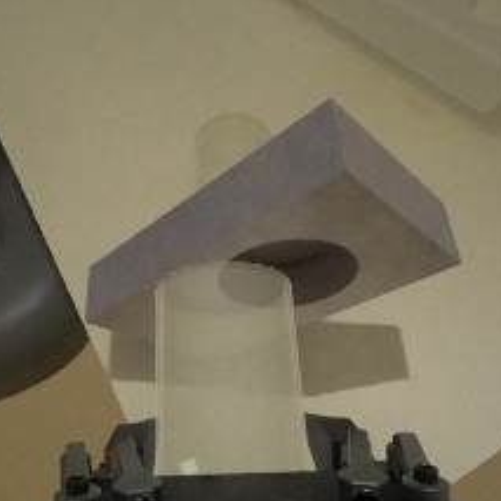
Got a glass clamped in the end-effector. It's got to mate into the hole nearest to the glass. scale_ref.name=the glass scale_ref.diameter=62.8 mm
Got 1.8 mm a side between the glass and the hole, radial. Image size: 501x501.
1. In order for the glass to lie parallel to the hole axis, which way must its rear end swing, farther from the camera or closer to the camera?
Closer

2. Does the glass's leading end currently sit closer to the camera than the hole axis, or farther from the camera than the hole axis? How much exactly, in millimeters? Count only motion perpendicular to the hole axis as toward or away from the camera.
Unclear from this view: somewhere between 7 mm closer and 3 mm farther. I'd look again from closer, or from another side.

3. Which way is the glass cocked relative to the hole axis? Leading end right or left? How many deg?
Right, 1°

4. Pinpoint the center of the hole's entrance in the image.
[287, 277]

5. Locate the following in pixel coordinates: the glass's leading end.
[223, 291]

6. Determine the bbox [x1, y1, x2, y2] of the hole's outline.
[218, 239, 358, 307]

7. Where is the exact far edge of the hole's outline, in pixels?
[286, 307]

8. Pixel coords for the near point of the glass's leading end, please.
[216, 261]

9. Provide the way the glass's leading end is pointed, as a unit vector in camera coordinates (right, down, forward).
[-0.04, -0.92, 0.39]

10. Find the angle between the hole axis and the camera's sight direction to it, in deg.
62°

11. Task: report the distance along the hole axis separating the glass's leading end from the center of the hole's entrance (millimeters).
7 mm

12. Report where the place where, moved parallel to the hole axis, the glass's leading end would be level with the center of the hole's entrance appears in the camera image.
[222, 278]

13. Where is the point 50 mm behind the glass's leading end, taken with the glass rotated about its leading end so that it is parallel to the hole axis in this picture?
[229, 395]
